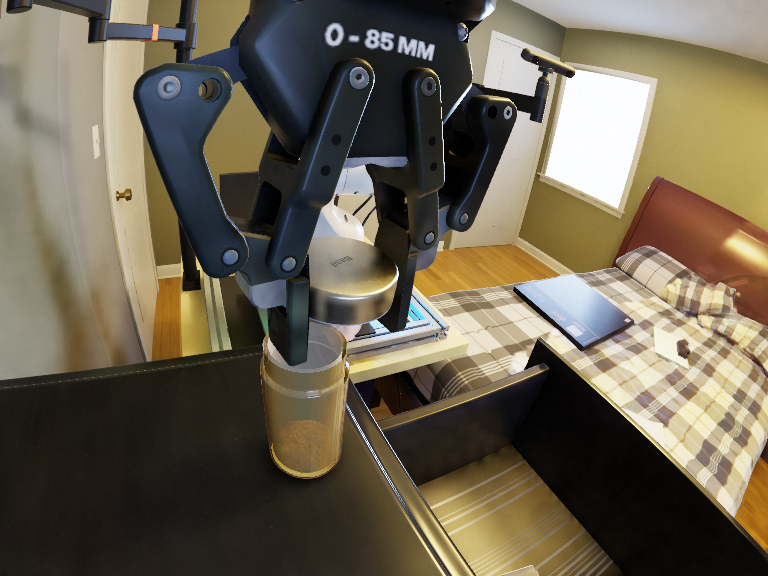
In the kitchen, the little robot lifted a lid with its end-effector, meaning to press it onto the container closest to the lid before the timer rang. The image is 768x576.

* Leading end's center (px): (337, 290)
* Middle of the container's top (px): (304, 362)
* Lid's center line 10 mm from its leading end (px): (340, 268)
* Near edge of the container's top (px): (302, 394)
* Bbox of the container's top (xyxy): [261, 335, 348, 393]
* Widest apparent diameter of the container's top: 87 px
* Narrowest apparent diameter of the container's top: 58 px
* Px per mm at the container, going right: 2.1
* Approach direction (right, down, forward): [-0.13, 0.86, 0.49]
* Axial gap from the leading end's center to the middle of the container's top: 44.9 mm
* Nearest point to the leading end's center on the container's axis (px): (306, 280)
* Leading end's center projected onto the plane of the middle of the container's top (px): (331, 373)
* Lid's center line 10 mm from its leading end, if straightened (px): (339, 267)

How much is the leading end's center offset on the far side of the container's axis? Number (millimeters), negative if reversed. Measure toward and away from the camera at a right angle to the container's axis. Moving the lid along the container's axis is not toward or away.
-6.7

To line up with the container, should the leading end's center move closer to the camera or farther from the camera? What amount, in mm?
6.7 mm farther

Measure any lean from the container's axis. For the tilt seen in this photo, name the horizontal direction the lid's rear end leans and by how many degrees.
Right, 2°

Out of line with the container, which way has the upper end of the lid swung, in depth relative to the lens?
Toward the lens

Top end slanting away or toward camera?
toward
